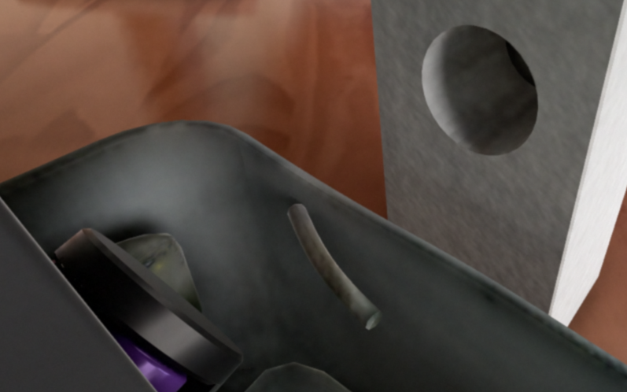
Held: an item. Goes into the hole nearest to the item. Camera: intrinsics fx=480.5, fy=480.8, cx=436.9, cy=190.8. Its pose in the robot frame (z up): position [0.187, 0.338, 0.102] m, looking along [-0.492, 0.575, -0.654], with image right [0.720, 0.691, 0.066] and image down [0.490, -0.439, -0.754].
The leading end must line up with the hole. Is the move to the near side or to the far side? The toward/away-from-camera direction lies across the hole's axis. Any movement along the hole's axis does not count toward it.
near side

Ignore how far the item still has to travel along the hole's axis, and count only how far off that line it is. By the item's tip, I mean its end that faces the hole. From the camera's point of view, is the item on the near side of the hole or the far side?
The far side.

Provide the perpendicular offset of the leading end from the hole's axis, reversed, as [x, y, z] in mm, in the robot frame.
[2.9, 0.4, 1.8]

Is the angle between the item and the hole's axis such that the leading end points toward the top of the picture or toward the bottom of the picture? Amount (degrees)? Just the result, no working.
up, 11°

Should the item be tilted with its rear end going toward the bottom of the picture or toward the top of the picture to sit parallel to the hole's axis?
up

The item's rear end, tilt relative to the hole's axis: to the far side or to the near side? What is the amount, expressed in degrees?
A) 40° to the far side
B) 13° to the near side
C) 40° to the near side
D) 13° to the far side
D

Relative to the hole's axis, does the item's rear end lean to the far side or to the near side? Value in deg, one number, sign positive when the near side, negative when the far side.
-13

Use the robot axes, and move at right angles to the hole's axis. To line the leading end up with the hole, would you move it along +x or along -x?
+x

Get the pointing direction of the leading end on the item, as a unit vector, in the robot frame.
[-0.12, 0.95, 0.29]

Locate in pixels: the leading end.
(170, 293)

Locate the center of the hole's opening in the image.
(475, 94)

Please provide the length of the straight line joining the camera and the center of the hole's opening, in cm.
8.8 cm

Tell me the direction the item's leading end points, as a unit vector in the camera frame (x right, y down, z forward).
[0.59, -0.69, 0.41]

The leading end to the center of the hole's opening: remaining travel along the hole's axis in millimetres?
57.0 mm

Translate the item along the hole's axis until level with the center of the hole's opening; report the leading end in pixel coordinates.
(461, 97)

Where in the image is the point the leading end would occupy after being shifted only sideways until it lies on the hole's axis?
(181, 297)
